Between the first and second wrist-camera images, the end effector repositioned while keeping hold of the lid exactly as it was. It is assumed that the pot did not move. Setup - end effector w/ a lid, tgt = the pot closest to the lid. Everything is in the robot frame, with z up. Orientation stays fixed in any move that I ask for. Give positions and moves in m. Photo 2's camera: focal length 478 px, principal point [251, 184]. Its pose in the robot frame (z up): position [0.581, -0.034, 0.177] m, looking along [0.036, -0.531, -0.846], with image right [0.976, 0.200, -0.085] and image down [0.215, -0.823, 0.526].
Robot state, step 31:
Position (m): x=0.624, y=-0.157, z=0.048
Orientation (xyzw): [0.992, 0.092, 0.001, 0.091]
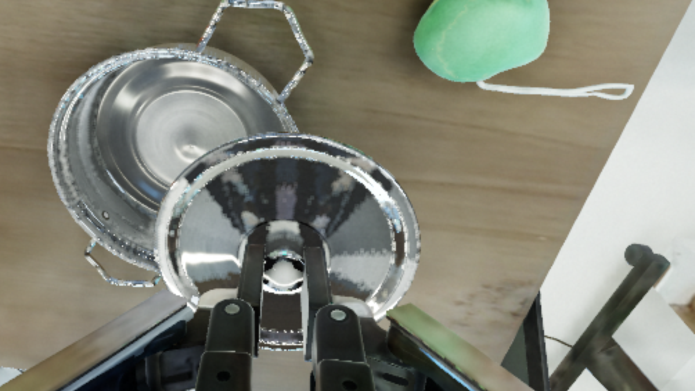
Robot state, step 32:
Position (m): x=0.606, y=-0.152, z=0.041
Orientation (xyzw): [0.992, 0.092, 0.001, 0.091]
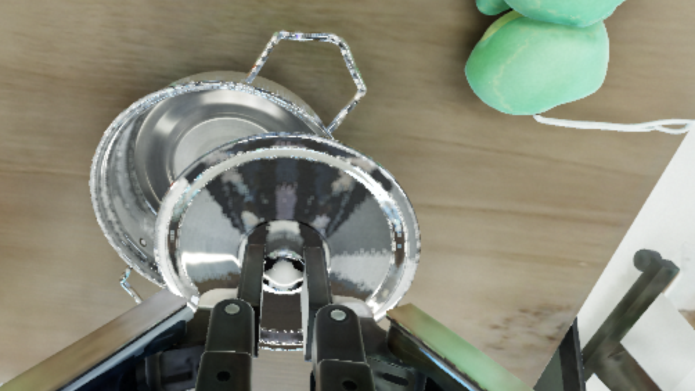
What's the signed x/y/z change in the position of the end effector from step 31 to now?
x=-0.018, y=0.005, z=-0.007

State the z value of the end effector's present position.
0.041 m

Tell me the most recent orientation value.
[0.992, 0.092, 0.001, 0.091]

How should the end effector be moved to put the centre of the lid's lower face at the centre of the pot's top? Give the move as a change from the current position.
x=-0.027, y=0.010, z=-0.005
